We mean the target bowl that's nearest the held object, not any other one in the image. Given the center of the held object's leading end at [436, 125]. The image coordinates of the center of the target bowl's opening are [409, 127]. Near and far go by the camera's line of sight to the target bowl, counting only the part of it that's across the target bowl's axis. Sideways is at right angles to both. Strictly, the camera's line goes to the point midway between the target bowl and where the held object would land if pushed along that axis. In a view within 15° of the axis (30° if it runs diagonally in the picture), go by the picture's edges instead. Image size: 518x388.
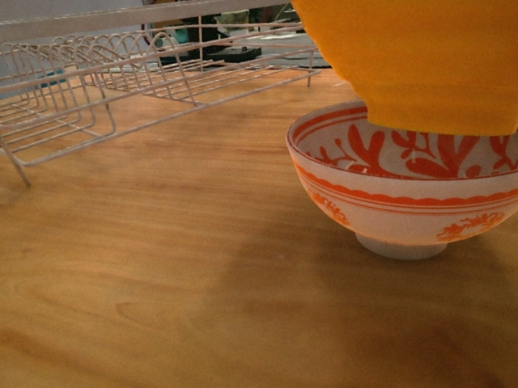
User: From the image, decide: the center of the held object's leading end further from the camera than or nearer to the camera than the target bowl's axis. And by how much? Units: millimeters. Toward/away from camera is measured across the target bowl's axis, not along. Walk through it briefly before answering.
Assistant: Bottom at [436, 125], target bowl at [409, 127]
Gap along the axis ≈ 6.7 mm
Pushed straight in, it lands at [434, 140]
Its miss has a component of 11.9 px nearer to the camera
Scale that way ≈ 0.75 px/mm
Offset = 11.9 / 0.75 = 15.9 mm
Answer: nearer, 15.9 mm
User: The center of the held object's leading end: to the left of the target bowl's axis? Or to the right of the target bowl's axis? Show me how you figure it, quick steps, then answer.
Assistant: Bottom at [436, 125], target bowl at [409, 127]
Gap along the axis ≈ 6.7 mm
Pushed straight in, it lands at [434, 140]
Its miss has a component of 26.3 px to the right
Scale that way ≈ 2.44 px/mm
Offset = 26.3 / 2.44 = 10.8 mm
Answer: right
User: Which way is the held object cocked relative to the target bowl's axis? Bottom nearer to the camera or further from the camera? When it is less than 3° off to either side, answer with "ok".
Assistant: nearer
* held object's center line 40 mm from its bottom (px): [454, 20]
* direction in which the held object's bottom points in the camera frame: [-0.04, 0.95, 0.30]
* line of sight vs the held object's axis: 84°
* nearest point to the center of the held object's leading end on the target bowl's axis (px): [411, 113]
